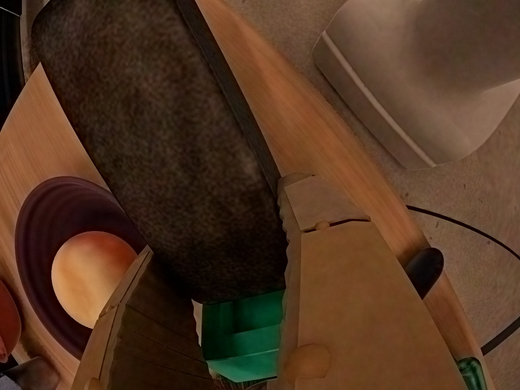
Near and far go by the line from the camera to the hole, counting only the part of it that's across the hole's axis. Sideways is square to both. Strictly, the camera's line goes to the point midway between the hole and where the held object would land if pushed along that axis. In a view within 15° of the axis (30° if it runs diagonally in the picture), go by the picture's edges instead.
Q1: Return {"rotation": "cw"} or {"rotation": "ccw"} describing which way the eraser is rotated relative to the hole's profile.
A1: {"rotation": "cw"}
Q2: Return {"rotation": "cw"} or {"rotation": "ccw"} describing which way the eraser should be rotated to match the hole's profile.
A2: {"rotation": "ccw"}
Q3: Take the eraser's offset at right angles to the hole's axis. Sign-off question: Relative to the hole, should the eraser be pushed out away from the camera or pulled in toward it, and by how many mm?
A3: In toward the camera, 1.5 mm
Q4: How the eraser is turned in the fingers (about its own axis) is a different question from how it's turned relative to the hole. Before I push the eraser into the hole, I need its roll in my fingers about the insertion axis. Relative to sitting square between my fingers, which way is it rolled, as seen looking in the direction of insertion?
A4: Clockwise
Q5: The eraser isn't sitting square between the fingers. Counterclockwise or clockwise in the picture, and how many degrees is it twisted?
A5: Clockwise, 6°
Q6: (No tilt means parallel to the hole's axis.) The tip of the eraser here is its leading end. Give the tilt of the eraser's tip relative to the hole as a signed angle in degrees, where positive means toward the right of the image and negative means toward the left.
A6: +2°
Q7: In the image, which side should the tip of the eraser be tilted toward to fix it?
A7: Left
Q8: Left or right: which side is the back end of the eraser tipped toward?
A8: Left
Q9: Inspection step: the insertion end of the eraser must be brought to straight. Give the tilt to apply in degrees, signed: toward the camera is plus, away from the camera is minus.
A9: -10°
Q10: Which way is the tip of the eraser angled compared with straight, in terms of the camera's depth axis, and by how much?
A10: Toward the camera, 10°
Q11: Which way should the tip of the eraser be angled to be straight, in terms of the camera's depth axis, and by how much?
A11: Away from the camera, 10°
